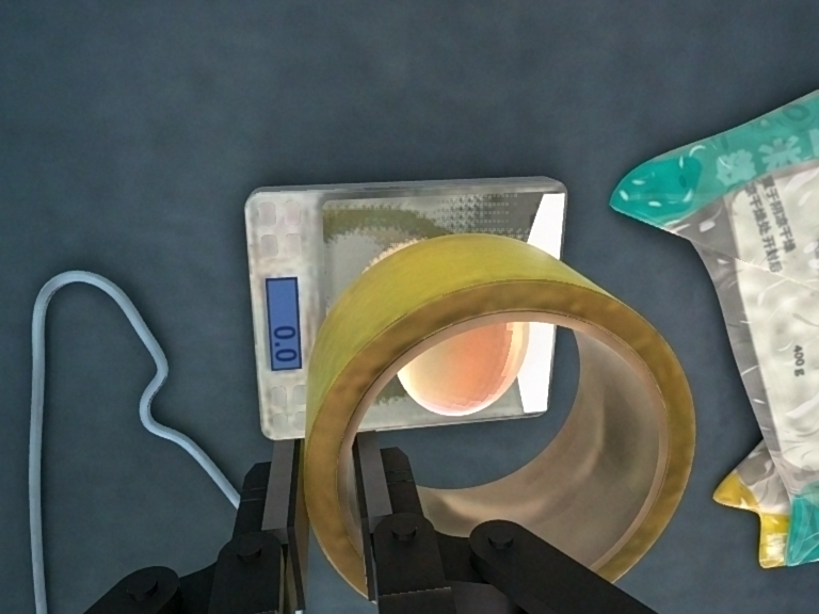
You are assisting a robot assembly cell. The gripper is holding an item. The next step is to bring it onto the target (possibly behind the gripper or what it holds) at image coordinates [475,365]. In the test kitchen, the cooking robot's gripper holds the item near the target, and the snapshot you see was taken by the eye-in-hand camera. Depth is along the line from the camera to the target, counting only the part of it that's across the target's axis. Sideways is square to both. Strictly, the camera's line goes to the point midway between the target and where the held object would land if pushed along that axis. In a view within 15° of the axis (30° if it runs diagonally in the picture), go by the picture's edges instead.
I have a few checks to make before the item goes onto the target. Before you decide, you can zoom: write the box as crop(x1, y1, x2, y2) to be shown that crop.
crop(260, 60, 740, 540)
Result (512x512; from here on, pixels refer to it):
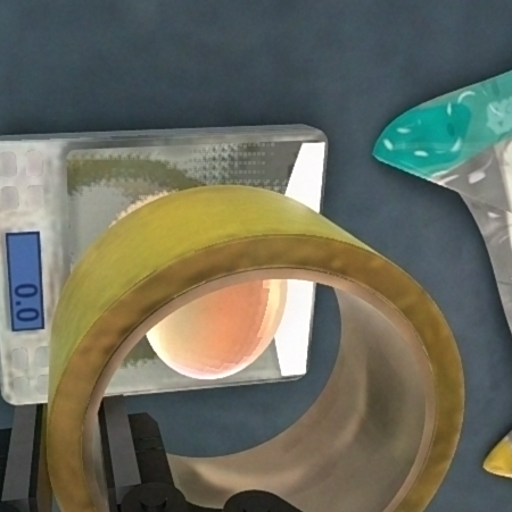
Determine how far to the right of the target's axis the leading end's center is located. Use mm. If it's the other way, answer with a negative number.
-6.7
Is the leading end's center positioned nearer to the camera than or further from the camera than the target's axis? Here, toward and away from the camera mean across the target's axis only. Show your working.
Leading end at (216, 345), target at (229, 325)
Gap along the axis ≈ 3.7 mm
Pushed straight on, it lands at (213, 340)
Its miss has a component of 5.8 px further from the camera
Scale that way ≈ 2.83 px/mm
Offset = 5.8 / 2.83 = 2.0 mm
Answer: further
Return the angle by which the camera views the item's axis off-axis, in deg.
28
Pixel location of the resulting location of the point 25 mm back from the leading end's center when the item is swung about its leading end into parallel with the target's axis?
(236, 384)
